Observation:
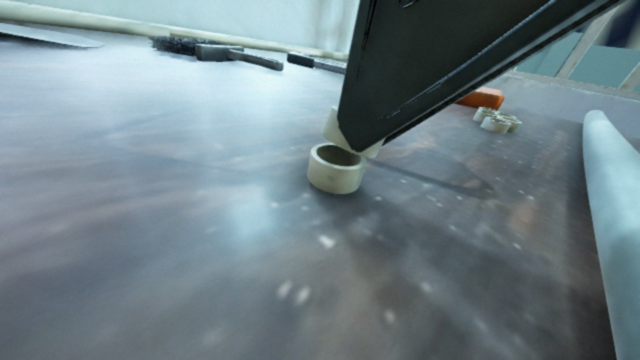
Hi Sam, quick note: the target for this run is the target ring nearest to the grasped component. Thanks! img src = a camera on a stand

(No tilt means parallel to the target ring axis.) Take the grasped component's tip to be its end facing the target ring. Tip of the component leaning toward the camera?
Yes
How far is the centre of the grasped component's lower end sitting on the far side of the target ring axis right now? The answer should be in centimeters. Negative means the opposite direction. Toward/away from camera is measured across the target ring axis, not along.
-0.07
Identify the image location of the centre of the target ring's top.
(338, 154)
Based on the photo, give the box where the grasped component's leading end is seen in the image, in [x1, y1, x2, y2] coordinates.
[320, 131, 375, 158]
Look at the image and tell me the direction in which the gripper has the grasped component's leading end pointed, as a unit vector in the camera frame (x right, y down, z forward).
[-0.38, 0.85, 0.38]
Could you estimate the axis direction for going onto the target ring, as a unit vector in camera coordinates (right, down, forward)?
[-0.16, 0.83, 0.53]
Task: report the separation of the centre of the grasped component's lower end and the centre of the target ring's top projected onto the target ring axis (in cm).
0.51
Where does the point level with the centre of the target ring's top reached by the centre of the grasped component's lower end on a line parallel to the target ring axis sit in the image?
(344, 157)
